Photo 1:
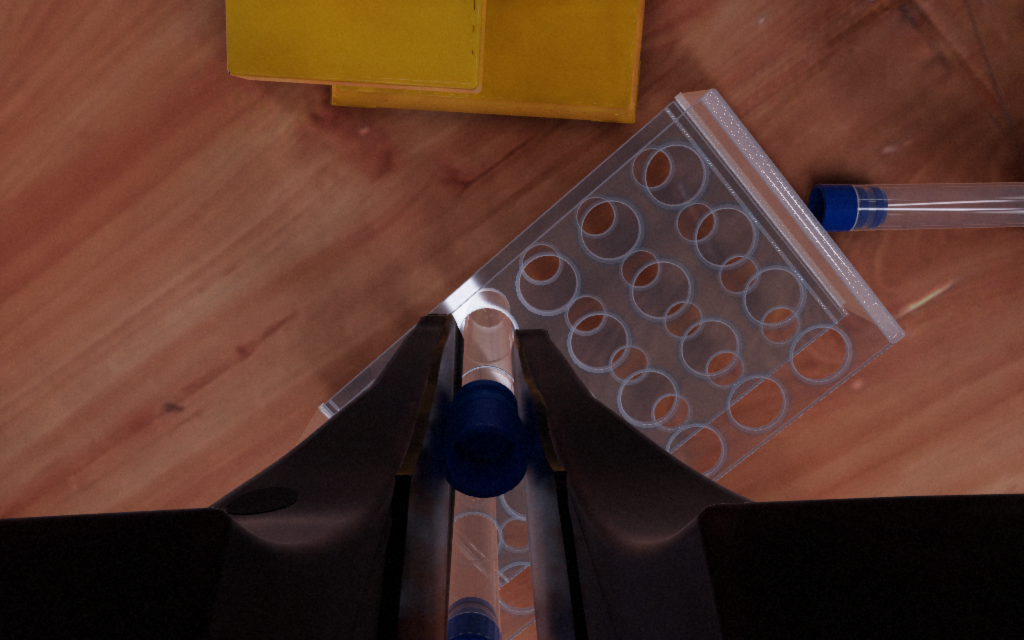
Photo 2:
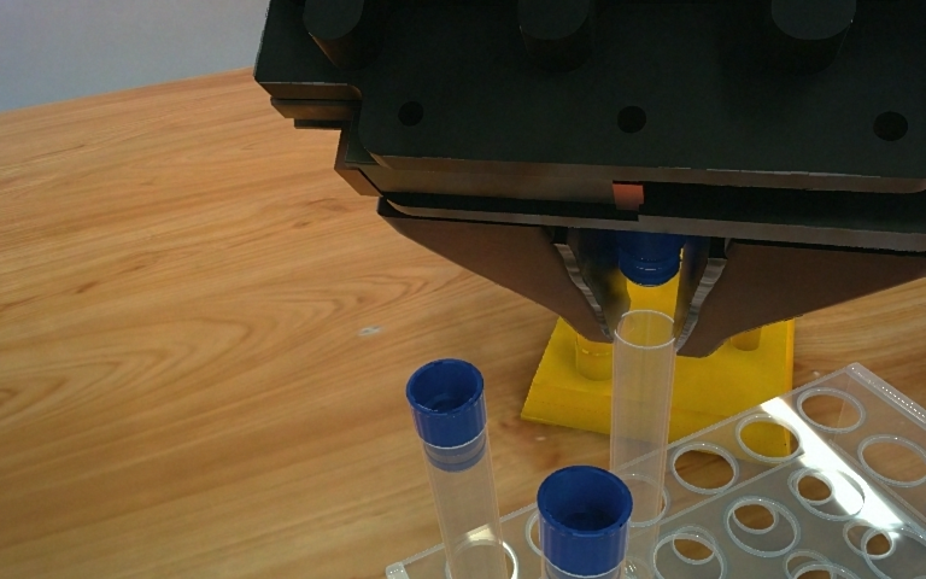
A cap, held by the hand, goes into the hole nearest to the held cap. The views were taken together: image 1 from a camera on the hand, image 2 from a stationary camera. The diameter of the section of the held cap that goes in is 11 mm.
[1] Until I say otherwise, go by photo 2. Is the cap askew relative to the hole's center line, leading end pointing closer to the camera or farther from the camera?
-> Farther

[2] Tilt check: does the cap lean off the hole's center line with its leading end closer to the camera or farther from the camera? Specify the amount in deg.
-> 12° farther

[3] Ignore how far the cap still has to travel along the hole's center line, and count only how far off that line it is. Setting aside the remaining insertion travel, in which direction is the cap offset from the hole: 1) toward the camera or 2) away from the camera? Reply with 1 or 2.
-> 2

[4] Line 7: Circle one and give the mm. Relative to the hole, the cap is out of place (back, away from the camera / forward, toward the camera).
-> Back, away from the camera, 3.1 mm

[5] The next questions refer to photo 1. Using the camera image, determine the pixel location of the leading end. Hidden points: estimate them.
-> (484, 403)

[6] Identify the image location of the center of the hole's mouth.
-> (486, 397)

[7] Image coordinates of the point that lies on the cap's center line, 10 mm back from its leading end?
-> (484, 437)

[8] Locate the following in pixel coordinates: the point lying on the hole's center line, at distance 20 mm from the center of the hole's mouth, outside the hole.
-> (484, 440)

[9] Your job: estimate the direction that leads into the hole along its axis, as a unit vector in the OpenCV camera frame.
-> [-0.02, -0.25, 0.97]

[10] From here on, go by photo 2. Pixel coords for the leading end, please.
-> (649, 269)

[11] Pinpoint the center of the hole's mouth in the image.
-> (645, 328)

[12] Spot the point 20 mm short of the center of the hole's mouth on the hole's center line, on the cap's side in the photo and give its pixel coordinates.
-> (650, 238)

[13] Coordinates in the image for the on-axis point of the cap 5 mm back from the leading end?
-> (650, 249)

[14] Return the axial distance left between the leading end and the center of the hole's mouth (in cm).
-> 1.16

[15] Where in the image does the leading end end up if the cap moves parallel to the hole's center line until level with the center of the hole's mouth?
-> (646, 318)

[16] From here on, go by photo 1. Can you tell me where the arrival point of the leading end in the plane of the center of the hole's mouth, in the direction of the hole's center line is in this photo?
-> (485, 381)
